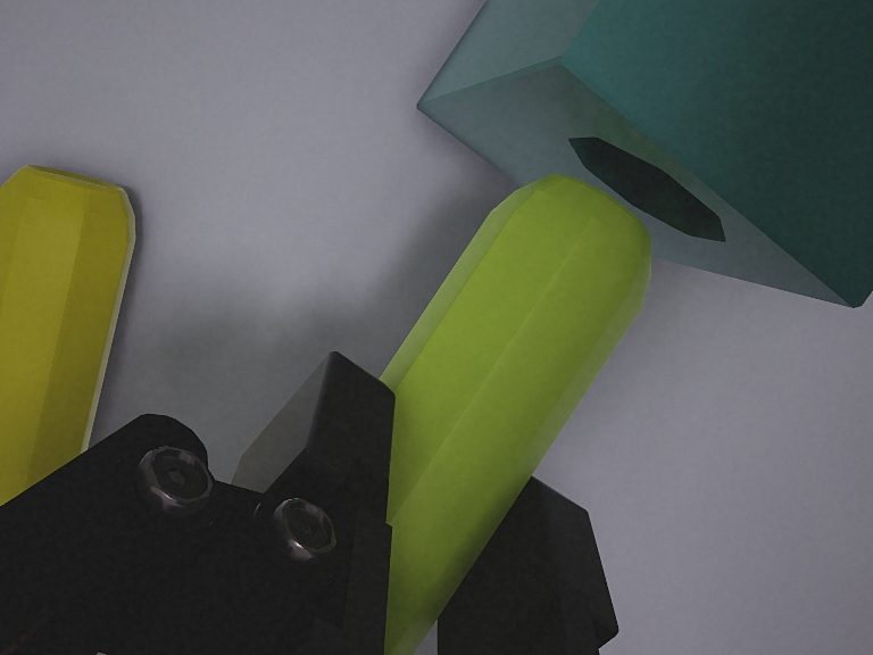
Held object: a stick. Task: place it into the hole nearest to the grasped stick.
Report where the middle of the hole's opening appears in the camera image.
(646, 189)
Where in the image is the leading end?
(599, 208)
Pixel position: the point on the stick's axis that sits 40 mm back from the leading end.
(402, 506)
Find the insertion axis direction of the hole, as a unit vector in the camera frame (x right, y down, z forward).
[0.57, -0.82, -0.05]
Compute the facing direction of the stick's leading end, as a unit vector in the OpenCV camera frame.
[0.55, -0.83, 0.03]
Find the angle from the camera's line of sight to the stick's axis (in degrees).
74.9°
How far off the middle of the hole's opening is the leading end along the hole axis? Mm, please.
4.6 mm
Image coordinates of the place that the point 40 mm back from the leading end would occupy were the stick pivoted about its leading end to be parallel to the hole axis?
(399, 496)
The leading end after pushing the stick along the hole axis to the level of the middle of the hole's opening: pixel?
(622, 174)
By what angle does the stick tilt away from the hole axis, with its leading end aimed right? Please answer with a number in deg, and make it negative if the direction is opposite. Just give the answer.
-1.3
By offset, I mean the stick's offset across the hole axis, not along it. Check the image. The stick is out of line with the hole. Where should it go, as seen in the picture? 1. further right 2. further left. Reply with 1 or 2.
1
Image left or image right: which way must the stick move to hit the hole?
Image right
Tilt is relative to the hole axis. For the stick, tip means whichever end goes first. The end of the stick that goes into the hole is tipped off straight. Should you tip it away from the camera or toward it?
toward
